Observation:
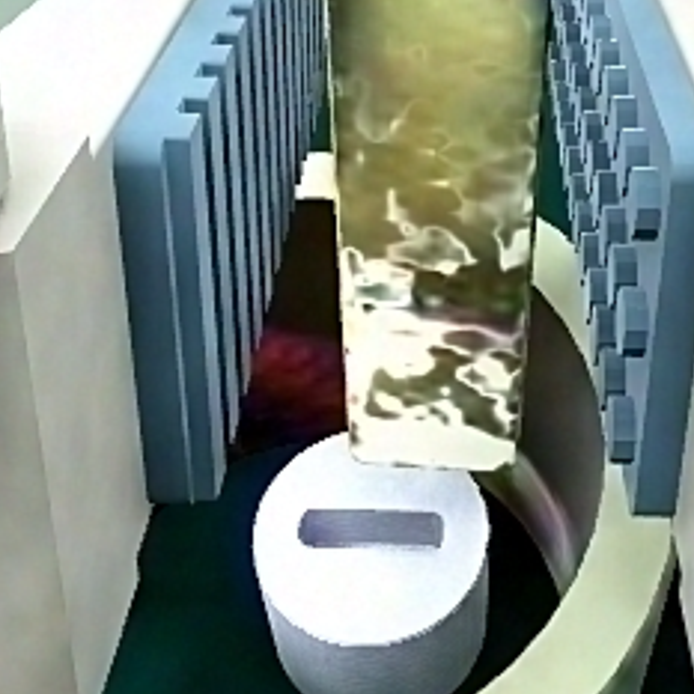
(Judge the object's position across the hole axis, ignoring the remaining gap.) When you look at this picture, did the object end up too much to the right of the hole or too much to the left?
right

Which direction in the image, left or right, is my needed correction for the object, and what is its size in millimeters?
Left, 8.5 mm

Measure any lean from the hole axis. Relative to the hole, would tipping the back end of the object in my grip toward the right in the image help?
No

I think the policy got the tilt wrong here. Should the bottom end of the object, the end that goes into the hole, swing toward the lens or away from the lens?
away

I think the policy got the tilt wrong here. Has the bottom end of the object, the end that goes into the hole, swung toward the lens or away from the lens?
toward

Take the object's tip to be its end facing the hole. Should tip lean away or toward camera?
away

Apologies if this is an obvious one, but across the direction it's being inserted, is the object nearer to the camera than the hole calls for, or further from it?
nearer
